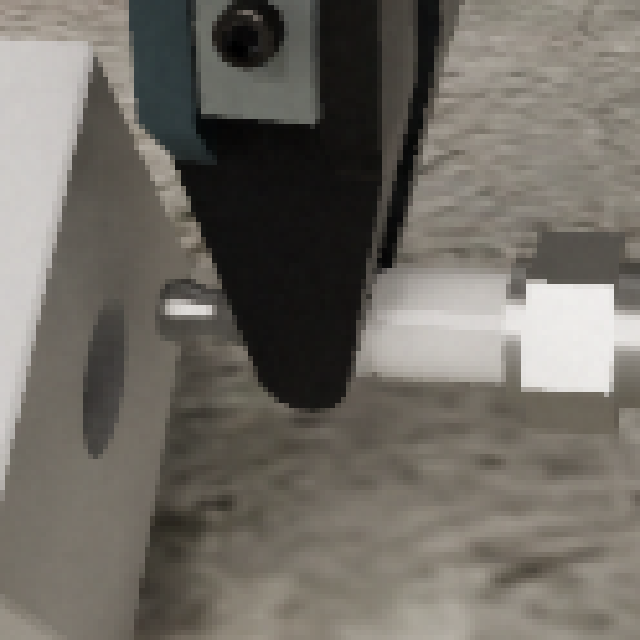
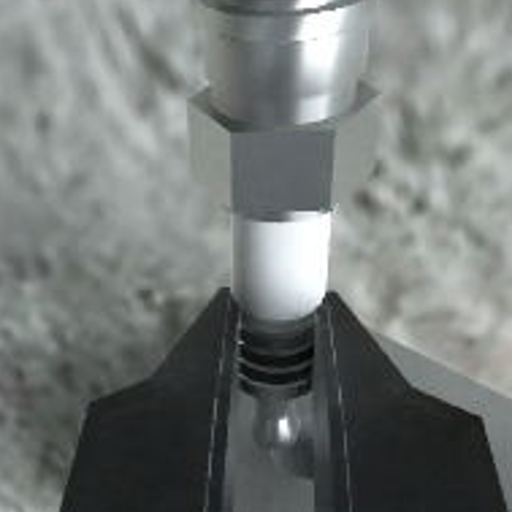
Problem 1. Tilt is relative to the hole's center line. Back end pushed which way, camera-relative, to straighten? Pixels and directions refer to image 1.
Away from the camera.

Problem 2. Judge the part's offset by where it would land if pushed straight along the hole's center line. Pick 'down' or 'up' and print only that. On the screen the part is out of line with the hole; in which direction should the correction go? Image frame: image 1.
down

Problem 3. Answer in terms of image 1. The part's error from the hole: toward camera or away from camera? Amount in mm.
Away from camera, 3 mm.

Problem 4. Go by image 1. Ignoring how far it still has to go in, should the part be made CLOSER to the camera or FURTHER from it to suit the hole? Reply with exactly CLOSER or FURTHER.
CLOSER

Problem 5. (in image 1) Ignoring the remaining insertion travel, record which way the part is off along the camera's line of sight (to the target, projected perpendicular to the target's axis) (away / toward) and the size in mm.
Away, 3 mm
